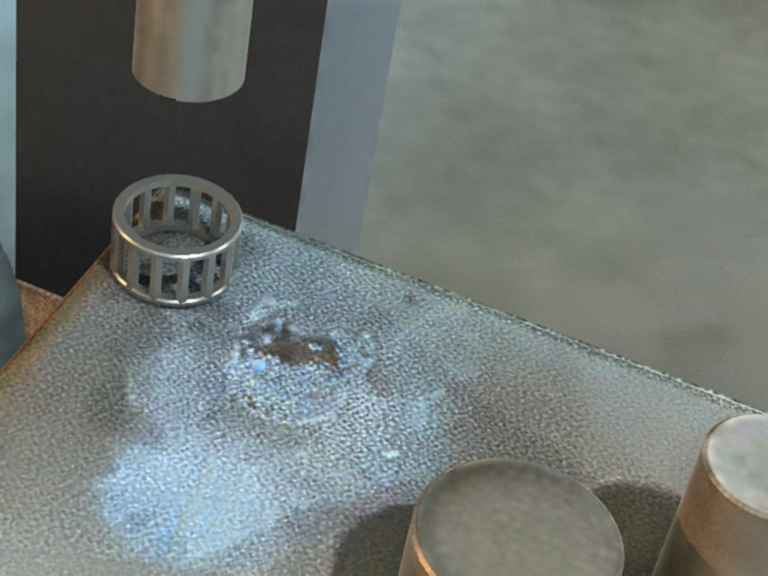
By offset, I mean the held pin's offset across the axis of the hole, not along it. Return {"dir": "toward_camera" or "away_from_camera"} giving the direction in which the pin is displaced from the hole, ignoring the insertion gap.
{"dir": "toward_camera"}
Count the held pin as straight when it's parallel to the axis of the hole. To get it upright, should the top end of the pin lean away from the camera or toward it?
toward
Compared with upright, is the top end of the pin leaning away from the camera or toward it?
away
